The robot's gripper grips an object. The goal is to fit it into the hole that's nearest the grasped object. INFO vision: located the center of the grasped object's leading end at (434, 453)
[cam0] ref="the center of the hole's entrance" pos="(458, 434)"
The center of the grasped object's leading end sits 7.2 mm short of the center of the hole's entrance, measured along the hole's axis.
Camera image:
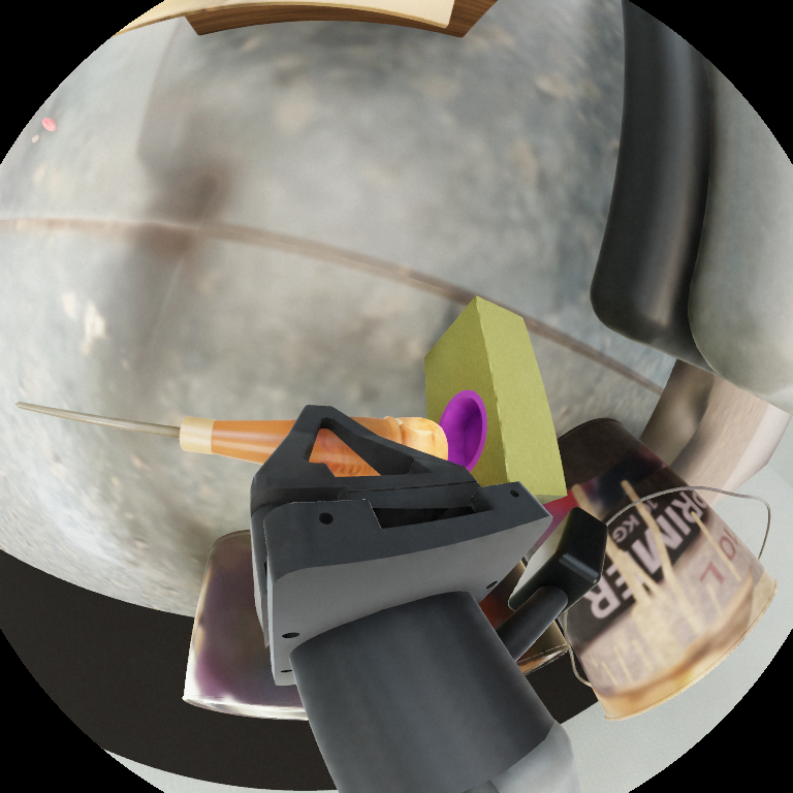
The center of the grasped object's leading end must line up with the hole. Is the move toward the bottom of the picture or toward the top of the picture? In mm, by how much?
up, 12.4 mm
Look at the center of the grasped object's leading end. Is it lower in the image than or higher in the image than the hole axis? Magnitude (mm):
lower, 12.4 mm
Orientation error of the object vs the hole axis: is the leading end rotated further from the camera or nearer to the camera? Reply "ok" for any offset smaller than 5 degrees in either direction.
ok
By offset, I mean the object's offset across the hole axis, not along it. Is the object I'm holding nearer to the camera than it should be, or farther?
It's farther than it should be.
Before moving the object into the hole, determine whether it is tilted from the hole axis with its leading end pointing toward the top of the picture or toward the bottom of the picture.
up
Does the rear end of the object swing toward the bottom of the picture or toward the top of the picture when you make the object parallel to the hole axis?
up
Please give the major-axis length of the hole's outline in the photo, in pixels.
77 px
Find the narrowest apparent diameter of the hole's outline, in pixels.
41 px
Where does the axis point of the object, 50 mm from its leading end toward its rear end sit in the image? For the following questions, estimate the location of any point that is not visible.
(343, 448)
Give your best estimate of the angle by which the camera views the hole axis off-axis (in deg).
58 degrees
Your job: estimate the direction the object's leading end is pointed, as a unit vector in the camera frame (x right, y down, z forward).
[0.92, 0.11, 0.37]
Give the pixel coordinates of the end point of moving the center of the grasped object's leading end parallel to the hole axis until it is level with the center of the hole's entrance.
(445, 455)
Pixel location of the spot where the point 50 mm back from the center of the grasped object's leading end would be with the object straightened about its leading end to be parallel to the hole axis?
(344, 437)
